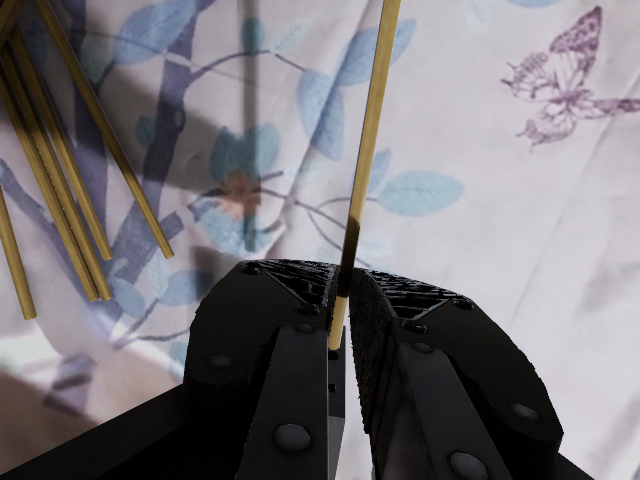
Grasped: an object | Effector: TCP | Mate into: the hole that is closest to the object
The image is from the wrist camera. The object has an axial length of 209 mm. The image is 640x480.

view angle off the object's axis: 61.1 degrees
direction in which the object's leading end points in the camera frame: [-0.15, 0.97, 0.21]
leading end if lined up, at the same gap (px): (333, 342)
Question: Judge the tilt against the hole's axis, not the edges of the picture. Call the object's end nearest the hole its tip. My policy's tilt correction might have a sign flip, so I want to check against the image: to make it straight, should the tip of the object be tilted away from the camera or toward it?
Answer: The tip should be tilted away from the camera.
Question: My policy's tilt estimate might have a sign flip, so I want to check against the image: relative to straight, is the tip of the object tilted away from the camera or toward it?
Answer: The tip is tilted toward the camera.
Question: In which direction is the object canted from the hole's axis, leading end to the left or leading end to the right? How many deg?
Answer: left, 1.0 degrees
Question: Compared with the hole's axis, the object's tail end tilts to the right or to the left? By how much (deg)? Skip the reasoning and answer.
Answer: right, 1.0 degrees
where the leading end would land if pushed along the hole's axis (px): (330, 360)
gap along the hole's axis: 6 mm
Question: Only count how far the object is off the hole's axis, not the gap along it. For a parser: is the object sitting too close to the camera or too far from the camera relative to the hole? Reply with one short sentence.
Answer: It is too close to the camera.
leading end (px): (332, 347)
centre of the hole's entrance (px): (331, 355)
